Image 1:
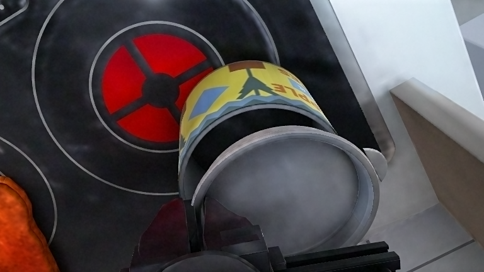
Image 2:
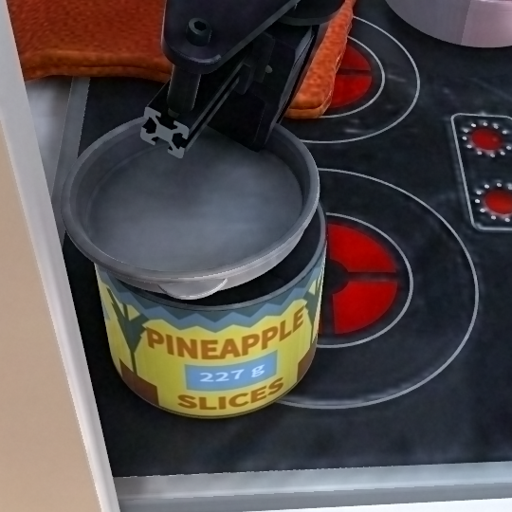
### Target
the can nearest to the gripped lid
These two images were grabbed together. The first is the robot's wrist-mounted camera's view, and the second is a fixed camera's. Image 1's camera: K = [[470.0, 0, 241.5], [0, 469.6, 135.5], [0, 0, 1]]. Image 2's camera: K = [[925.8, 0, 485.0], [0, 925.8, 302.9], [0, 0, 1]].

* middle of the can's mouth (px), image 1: (265, 183)
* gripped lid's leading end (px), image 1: (281, 196)
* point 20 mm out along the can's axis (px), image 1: (274, 214)
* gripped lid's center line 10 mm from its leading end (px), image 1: (287, 214)
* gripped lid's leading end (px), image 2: (198, 212)
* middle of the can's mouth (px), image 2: (212, 222)
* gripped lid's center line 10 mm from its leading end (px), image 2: (192, 184)
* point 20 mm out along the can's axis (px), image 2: (210, 168)
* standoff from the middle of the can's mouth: 7.2 mm
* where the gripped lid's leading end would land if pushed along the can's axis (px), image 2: (199, 230)
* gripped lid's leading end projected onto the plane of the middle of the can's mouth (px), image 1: (277, 185)

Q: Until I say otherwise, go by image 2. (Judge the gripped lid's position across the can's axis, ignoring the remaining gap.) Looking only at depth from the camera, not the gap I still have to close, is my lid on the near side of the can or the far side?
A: It's on the near side.

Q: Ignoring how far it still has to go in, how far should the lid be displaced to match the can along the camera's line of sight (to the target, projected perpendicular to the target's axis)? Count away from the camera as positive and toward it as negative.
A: +3.2 mm

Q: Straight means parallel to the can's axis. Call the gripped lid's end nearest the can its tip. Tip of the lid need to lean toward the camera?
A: No

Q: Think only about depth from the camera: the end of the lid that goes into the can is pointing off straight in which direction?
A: Toward the camera

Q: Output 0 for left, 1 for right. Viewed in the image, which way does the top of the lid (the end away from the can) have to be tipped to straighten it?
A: 1

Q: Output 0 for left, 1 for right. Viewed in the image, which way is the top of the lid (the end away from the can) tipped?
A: 0

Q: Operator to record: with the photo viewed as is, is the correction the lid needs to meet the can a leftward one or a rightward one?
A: Rightward

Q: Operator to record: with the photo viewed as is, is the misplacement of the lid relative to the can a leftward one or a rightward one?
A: Leftward

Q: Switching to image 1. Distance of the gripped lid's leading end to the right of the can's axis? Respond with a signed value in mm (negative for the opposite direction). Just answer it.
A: +4.0

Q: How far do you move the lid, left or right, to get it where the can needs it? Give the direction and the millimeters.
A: 4.0 mm left
